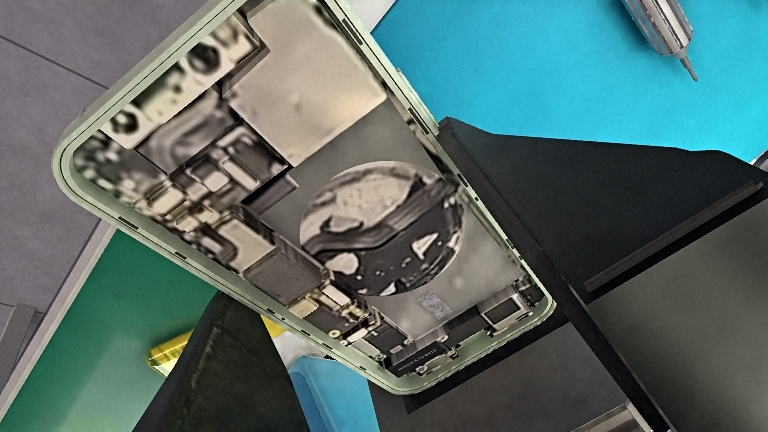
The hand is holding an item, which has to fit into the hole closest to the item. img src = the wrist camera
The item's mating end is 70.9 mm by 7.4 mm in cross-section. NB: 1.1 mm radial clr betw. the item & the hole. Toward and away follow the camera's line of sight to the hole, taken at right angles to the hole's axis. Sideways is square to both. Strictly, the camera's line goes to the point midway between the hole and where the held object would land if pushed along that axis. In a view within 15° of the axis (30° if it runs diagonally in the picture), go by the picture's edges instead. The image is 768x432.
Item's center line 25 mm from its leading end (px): (448, 322)

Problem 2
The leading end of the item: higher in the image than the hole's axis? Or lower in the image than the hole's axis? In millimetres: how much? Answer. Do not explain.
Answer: 0.5 mm higher

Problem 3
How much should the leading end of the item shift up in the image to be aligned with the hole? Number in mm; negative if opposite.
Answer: -0.5
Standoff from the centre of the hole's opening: 2.3 mm
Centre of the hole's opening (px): (483, 357)

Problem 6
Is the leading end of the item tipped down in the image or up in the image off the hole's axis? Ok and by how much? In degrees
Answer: 1° up
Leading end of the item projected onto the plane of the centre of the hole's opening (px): (480, 352)
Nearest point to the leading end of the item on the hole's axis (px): (481, 354)
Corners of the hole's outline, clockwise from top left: (400, 392), (562, 297), (576, 317), (407, 414)
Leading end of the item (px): (478, 349)
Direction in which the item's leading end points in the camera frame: [0.54, 0.55, 0.63]

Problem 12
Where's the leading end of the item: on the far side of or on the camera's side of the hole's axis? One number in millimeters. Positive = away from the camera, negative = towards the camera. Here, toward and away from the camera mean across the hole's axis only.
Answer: 2.5

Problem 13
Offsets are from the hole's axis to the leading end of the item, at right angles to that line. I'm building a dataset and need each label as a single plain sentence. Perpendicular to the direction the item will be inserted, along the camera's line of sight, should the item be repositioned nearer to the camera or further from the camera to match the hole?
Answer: It should be repositioned nearer to the camera.
